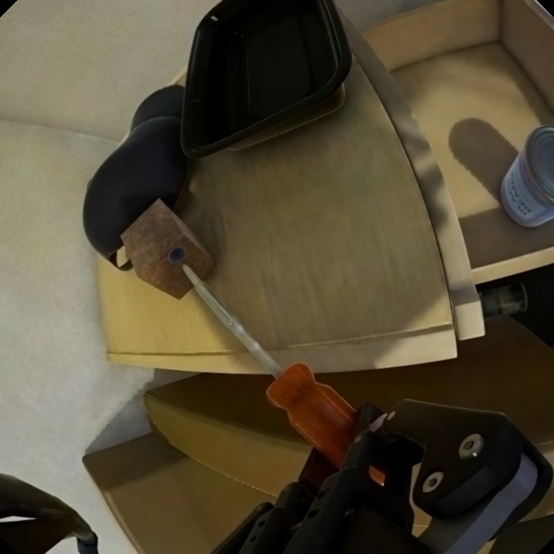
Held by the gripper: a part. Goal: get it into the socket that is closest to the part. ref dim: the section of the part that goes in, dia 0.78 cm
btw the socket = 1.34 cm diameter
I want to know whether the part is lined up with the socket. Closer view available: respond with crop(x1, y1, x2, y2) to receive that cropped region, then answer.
crop(150, 220, 250, 320)
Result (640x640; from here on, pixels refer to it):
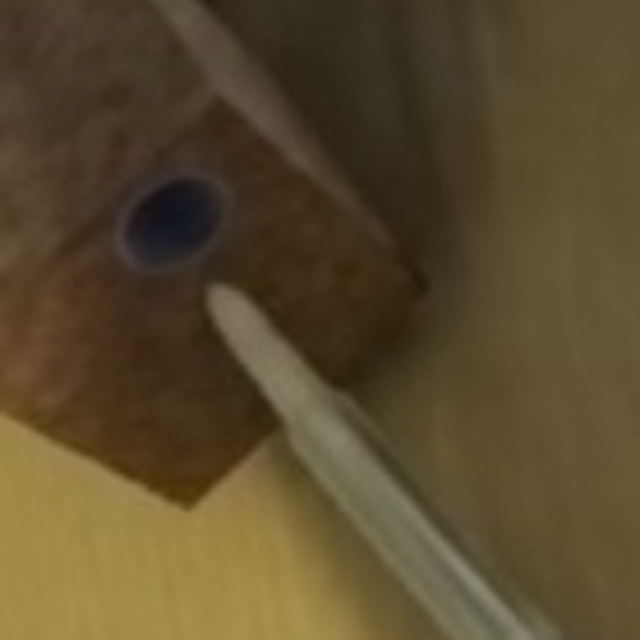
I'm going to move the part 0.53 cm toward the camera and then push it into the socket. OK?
No. That move goes the wrong way. Swing the part's rear end 5 degrees left, pivoting on its leading end. Shift the part 0.53 cm away from the camera. Then push it straight in.
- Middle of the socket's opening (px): (174, 223)
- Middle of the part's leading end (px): (212, 288)
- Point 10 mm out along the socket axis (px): (210, 277)
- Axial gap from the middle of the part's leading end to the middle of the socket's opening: 1.59 cm
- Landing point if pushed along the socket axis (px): (155, 199)
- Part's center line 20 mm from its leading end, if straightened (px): (295, 414)
